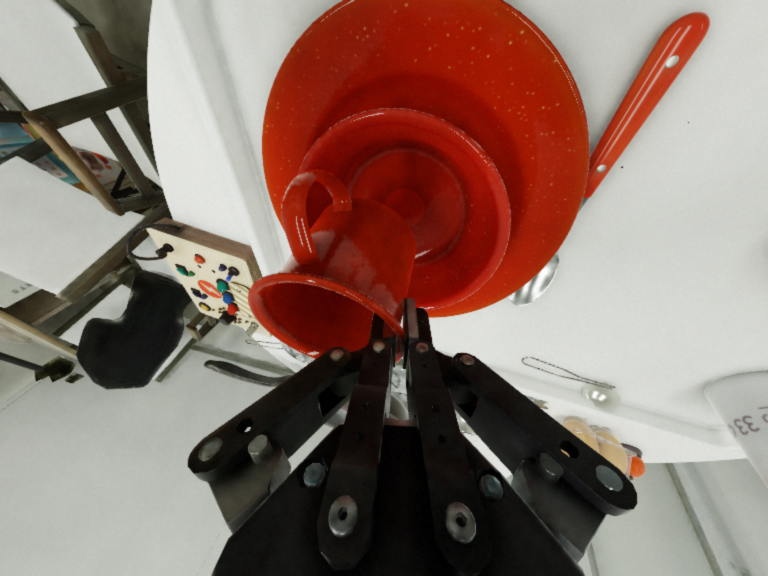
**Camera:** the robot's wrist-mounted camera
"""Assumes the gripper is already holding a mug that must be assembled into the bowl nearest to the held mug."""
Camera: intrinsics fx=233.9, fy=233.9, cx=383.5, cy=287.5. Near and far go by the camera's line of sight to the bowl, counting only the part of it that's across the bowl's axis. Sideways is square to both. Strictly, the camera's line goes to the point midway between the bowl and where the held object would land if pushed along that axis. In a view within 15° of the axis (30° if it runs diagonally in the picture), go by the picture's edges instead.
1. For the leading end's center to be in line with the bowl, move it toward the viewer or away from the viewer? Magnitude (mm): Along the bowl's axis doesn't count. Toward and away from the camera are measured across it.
Toward, 10 mm

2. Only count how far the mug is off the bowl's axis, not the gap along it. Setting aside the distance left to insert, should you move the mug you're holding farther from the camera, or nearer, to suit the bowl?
Nearer

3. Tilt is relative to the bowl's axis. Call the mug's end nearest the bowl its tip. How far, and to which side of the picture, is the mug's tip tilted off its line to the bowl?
4° to the left

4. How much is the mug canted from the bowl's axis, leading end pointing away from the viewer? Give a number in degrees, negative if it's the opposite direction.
-3

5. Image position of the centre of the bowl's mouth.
(391, 241)

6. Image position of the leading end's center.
(366, 244)

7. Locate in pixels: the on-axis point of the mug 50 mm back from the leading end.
(345, 291)

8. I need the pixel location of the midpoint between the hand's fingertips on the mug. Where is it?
(399, 311)

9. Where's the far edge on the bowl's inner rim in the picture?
(359, 296)

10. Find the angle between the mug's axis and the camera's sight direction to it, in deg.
42 degrees

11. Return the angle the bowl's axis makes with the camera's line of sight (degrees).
35 degrees

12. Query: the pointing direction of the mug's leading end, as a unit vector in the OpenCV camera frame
[0.23, -0.74, 0.64]

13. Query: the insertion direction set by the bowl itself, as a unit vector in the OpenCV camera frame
[0.27, -0.67, 0.69]

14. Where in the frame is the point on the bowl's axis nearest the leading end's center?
(389, 245)

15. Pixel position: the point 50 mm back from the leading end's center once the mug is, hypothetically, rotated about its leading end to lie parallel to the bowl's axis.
(341, 286)

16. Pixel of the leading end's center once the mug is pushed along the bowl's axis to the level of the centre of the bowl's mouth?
(368, 240)
